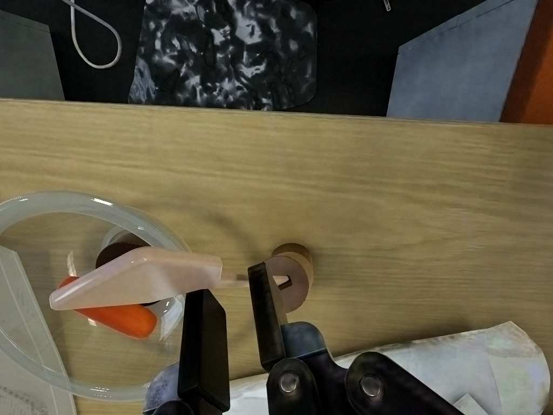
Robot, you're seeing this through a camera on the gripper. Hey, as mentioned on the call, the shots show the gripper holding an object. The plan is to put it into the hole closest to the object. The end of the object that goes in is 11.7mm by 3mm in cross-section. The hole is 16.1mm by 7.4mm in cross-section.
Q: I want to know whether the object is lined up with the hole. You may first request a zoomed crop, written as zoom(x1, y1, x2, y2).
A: zoom(250, 230, 350, 330)
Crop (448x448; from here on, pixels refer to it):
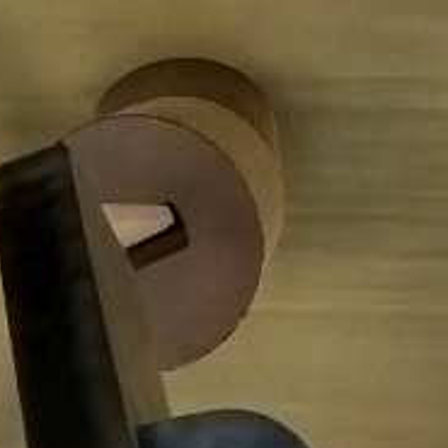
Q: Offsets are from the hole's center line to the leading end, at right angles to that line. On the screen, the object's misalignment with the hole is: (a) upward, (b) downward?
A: (a) upward
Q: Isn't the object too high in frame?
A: Yes
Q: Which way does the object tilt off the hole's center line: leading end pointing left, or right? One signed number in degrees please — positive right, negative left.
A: 3
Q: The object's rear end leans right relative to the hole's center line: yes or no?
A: no
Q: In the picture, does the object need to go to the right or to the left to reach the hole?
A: It needs to go to the left.
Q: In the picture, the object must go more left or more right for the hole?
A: More left
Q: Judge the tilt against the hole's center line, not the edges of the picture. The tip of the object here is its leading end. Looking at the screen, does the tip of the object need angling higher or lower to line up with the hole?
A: Higher
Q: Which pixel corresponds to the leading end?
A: (140, 230)
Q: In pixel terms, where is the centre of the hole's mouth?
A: (135, 243)
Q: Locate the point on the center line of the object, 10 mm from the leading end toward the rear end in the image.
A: (124, 229)
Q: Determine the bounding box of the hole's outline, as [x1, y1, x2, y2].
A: [78, 199, 193, 287]
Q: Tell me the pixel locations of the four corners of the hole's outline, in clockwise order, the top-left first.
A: (78, 241), (172, 199), (193, 245), (97, 287)
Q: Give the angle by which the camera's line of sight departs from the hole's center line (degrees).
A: 14 degrees
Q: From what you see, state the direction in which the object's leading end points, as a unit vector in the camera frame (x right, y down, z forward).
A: [0.24, 0.25, 0.94]
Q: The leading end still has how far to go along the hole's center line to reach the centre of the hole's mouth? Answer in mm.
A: Hard to tell when looking along the axis: probably 0 to 20 mm. A look from the side would help.
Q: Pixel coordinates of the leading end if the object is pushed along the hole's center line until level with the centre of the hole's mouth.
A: (144, 226)
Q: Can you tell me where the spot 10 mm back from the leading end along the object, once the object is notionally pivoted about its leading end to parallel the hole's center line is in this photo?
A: (127, 241)
